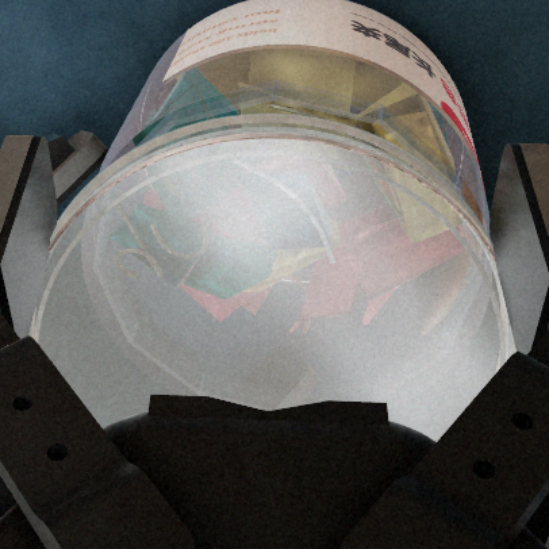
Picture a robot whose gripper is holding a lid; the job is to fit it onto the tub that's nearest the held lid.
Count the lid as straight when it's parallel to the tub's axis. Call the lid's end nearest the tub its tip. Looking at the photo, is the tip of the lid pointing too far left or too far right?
It's pointing too far left.
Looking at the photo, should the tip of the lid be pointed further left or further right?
It should be pointed further right.
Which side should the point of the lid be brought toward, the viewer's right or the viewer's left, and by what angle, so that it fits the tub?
The viewer's right, 5°
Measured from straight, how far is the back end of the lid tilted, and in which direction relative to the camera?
10°, toward the camera
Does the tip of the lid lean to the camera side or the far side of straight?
It leans to the far side, by 10°.
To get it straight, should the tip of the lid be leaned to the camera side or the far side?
Lean it 10° to the camera side.
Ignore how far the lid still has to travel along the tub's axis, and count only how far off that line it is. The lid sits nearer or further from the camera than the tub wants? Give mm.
Nearer, 4 mm.
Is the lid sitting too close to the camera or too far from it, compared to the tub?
Too close
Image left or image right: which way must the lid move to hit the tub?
Image right
